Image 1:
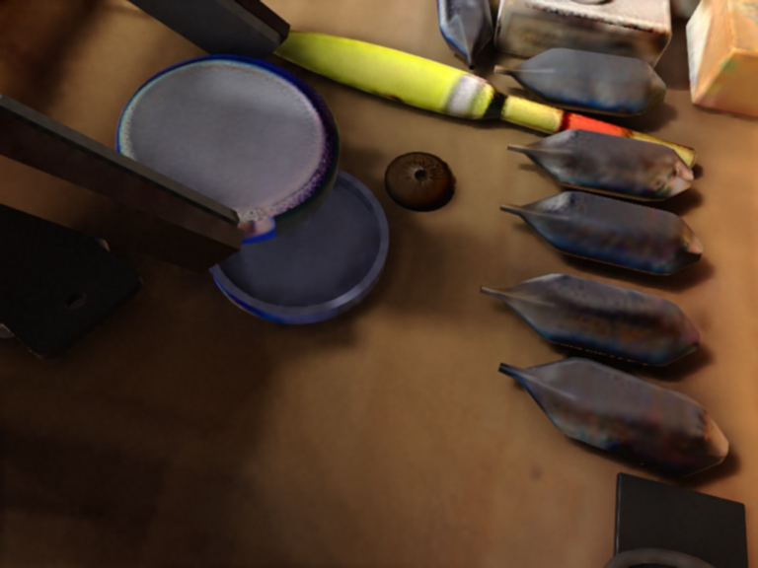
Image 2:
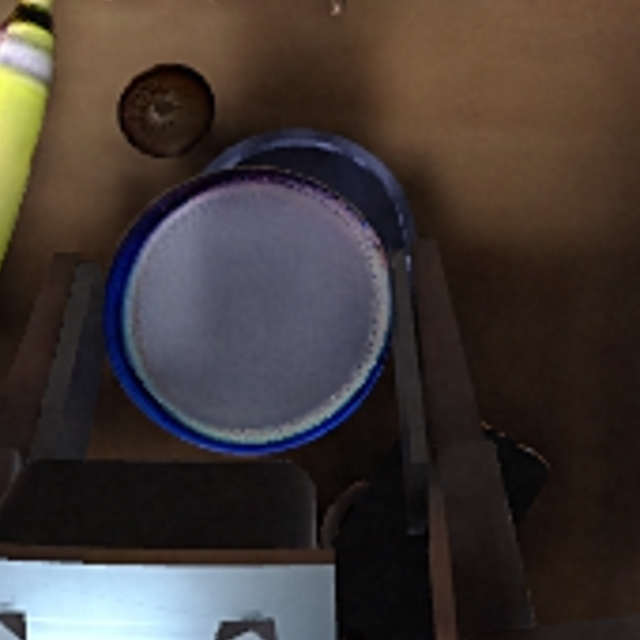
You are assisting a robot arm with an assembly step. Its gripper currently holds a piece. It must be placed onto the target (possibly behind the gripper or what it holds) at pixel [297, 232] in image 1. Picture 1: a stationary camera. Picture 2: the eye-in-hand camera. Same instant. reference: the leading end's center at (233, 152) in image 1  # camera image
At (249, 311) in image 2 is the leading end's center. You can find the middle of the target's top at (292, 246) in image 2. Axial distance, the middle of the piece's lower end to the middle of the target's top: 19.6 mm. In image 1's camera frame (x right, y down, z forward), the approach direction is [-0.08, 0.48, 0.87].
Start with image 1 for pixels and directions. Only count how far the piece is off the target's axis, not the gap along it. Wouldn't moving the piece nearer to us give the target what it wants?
Yes
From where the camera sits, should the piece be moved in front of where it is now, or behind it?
in front
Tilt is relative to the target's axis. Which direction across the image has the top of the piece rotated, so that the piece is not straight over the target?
Right
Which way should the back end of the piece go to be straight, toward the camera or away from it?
Away from the camera, by 3°.
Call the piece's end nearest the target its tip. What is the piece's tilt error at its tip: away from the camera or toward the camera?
The tip is off by 3° away from the camera.
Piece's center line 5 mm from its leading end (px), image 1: (231, 137)
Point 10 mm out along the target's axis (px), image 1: (295, 207)
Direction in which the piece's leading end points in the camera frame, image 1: [-0.16, 0.44, 0.88]
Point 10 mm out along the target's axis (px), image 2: (287, 235)
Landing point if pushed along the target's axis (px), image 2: (263, 326)
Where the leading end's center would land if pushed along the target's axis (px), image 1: (242, 205)
